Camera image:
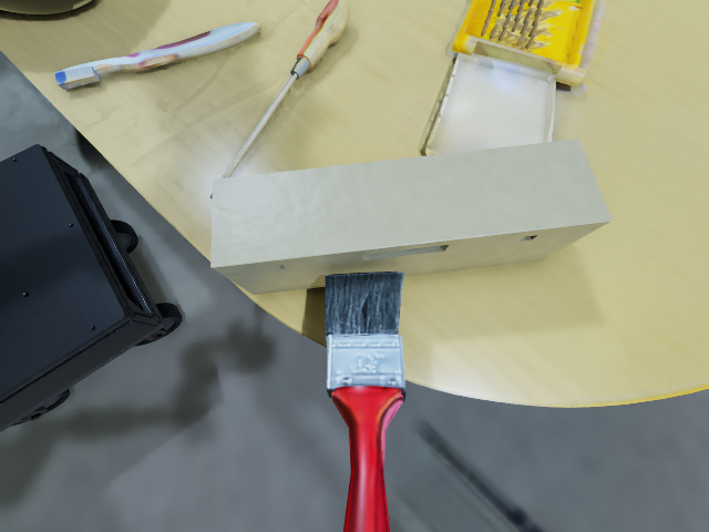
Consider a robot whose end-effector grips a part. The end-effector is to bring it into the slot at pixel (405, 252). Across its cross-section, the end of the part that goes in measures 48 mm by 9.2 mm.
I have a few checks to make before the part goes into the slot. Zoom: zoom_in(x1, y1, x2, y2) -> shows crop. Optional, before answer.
zoom_in(150, 152, 530, 532)
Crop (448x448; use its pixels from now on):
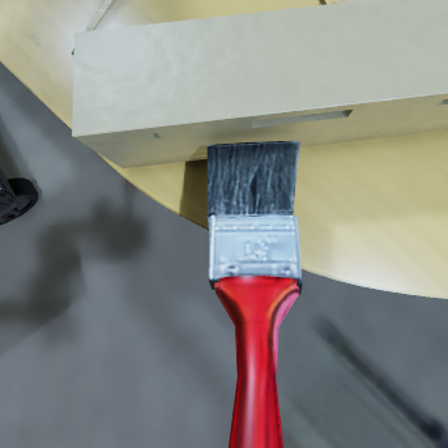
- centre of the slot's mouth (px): [301, 119]
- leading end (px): [253, 147]
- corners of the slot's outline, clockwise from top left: [251, 121], [353, 109], [348, 116], [251, 128]
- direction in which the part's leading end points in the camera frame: [0.01, -0.77, 0.64]
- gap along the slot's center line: 7.6 mm
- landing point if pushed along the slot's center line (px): [251, 133]

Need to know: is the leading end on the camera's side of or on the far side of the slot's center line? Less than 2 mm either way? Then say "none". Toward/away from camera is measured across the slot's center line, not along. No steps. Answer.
far side

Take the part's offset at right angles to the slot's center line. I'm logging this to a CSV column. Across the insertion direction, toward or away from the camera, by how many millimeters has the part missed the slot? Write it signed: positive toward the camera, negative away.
-11.6

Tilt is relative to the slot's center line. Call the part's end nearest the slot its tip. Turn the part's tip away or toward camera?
toward

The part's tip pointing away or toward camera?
away

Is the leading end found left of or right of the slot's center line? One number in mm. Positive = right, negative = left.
-26.0

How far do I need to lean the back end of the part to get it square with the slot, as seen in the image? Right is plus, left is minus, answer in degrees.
4°

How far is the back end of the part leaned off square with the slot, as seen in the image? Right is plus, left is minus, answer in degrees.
-4°

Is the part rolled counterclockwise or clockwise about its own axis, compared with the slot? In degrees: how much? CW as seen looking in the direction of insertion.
counterclockwise, 2°
